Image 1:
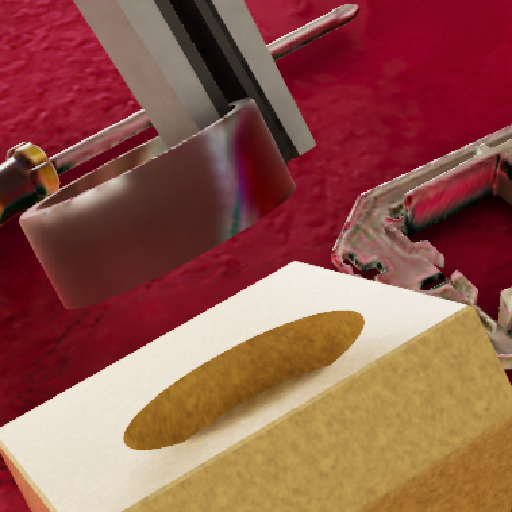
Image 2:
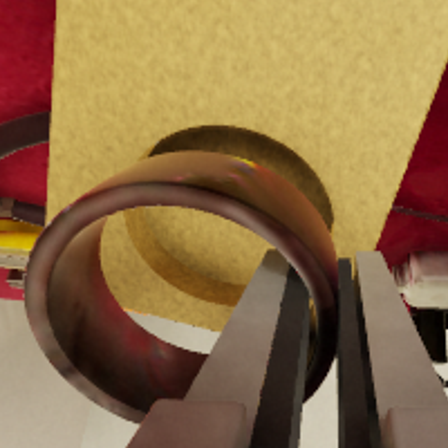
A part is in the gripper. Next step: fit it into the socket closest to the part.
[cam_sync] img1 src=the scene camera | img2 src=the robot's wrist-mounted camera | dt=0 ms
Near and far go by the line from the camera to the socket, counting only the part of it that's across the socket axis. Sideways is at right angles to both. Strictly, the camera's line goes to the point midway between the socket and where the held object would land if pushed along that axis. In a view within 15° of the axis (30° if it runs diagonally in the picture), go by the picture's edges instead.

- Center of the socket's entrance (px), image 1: [243, 377]
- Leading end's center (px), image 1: [180, 245]
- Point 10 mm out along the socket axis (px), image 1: [218, 326]
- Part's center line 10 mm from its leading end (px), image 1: [154, 194]
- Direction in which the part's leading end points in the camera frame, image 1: [0.45, 0.89, 0.09]
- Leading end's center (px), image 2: [209, 269]
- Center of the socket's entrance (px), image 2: [228, 223]
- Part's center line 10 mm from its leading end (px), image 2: [194, 298]
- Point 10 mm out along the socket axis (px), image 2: [219, 243]
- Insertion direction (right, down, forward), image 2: [0.04, -0.44, 0.90]
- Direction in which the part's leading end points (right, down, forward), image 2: [0.03, -0.40, 0.92]
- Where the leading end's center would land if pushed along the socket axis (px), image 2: [235, 214]
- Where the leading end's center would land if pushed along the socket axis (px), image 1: [244, 372]

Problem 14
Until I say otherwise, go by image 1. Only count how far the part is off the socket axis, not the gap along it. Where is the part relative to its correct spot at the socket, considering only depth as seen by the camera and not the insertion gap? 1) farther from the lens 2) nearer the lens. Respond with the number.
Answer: 1

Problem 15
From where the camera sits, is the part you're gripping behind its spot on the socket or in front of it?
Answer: Behind

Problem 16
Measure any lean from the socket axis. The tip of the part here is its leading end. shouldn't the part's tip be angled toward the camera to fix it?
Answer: no

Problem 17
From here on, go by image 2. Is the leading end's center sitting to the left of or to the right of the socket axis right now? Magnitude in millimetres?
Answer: 0.5 mm right

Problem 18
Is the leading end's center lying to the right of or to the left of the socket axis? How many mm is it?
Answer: 0.5 mm right
